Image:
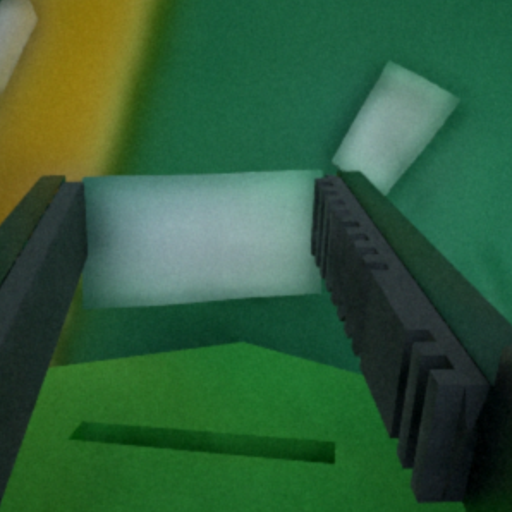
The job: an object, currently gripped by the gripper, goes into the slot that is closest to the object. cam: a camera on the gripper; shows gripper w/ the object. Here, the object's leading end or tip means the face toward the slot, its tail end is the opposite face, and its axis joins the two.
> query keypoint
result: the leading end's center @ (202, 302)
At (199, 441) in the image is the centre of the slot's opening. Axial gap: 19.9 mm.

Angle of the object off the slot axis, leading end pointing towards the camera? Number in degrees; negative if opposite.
1
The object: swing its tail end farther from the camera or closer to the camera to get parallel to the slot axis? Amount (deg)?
Closer, 1 degree
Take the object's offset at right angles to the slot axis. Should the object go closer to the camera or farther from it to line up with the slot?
Closer
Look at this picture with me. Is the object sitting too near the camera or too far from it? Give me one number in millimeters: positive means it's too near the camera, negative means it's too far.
-8.4 mm
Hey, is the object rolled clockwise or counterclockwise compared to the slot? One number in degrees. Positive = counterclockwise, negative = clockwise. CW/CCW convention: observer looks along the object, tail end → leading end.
14
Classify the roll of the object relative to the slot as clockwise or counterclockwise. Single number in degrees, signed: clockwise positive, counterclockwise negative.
-14
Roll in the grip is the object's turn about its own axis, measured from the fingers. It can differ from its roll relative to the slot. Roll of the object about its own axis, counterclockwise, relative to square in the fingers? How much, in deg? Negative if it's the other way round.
2
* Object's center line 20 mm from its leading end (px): (198, 177)
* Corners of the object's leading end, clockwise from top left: (85, 304), (316, 295), (320, 300), (82, 309)
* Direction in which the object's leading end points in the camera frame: [0.03, 0.98, 0.20]
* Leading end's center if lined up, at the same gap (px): (196, 318)
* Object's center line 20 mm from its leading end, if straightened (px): (199, 177)
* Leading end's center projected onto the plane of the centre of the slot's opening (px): (204, 416)
